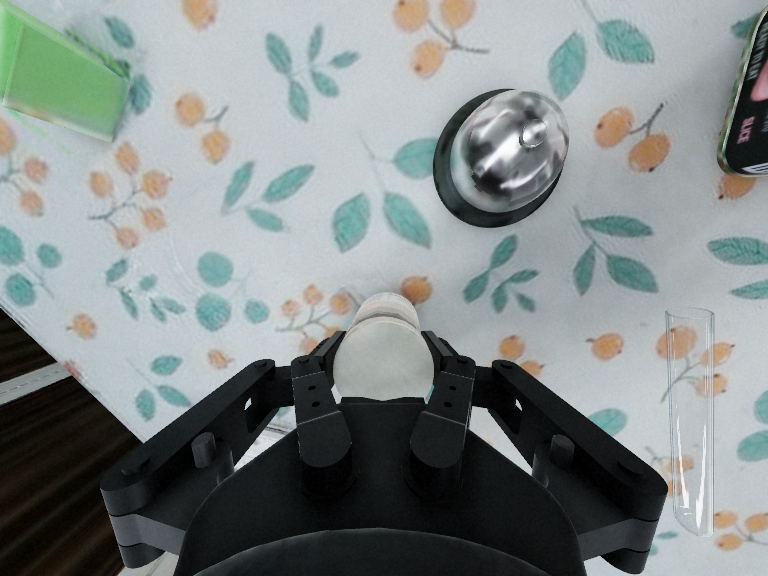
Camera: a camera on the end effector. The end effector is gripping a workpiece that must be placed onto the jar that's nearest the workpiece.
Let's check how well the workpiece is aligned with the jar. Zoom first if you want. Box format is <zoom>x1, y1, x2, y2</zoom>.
<zoom>300, 280, 470, 450</zoom>
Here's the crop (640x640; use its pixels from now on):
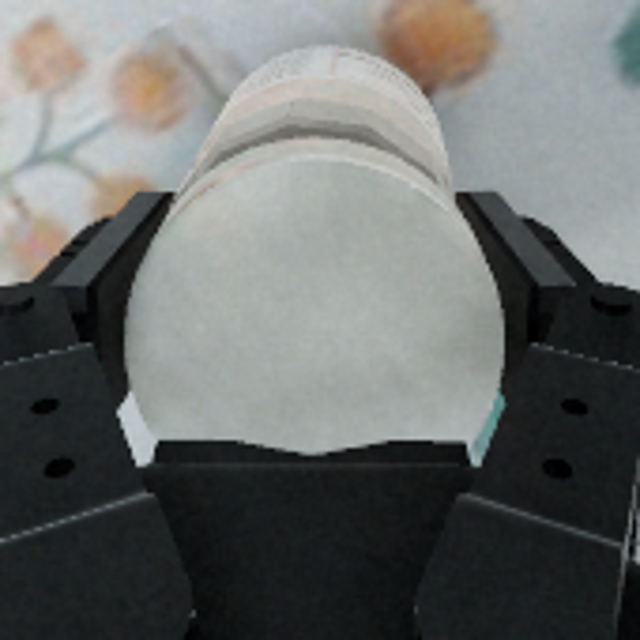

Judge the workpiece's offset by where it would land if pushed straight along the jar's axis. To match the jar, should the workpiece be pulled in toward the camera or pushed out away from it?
Pulled in

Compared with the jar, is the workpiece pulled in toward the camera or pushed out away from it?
Pushed out

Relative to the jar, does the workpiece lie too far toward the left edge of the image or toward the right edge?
It lies too far toward the right edge.

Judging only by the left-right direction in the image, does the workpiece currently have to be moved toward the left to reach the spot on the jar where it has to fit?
Yes

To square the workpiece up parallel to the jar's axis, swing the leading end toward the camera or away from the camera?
toward

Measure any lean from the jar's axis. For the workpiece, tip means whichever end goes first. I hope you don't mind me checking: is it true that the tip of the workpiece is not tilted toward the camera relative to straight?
Yes
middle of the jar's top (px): (311, 260)
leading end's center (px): (315, 309)
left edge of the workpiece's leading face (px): (141, 284)
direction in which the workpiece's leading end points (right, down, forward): [0.01, -0.08, 1.00]
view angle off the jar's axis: 28°
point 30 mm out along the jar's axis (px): (293, 375)
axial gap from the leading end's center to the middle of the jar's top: 4.2 mm
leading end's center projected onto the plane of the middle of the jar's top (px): (317, 295)
